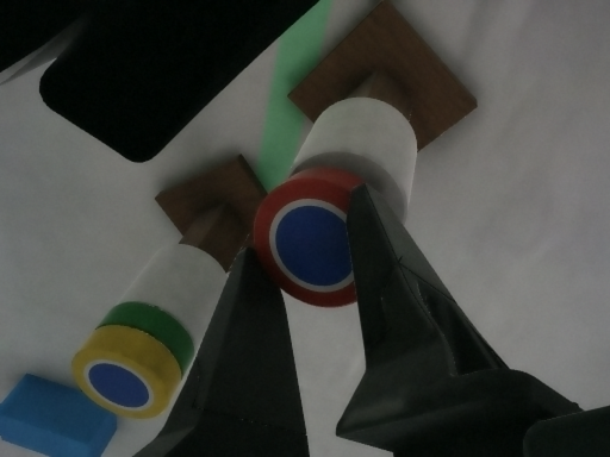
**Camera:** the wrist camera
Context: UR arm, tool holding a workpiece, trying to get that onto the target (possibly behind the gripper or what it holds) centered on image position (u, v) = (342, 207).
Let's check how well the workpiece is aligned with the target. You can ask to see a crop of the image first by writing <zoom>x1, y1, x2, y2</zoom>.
<zoom>200, 70, 490, 360</zoom>
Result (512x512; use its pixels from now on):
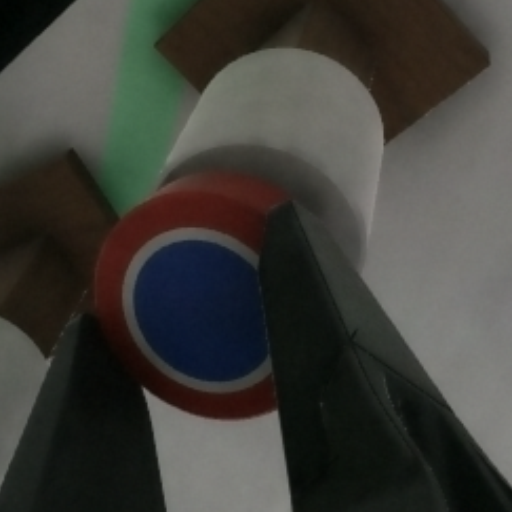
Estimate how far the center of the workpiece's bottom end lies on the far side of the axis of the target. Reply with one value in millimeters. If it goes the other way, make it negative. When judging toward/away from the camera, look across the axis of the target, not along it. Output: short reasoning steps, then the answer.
Leading end at (230, 283), target at (251, 242)
Gap along the axis ≈ 7.1 mm
Pushed straight on, it lands at (238, 261)
Its miss has a component of 21.9 px away from the camera
Scale that way ≈ 4.66 px/mm
Offset = 21.9 / 4.66 = 4.7 mm
So: +4.7
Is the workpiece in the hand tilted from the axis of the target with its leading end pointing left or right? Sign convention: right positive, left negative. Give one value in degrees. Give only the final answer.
+12
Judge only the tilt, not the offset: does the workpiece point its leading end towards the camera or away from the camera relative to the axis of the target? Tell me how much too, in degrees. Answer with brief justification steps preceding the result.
Leading end at (230, 283)
10 mm back along its center line: (209, 305)
If it were straight, that would be at (218, 317)
The difference has a component of 6.8 px towards the camera
At about 4.77 px/mm, that's 6.8 / 4.77 = 1.4 mm
Its rear end leans asin(1.4 / 10) = 8° that way, so its leading end points away from the camera
So: 8° away
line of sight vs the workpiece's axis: 30°
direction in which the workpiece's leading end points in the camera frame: [0.38, -0.37, 0.85]
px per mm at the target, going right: 5.7
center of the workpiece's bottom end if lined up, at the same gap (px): (244, 264)
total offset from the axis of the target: 4.8 mm
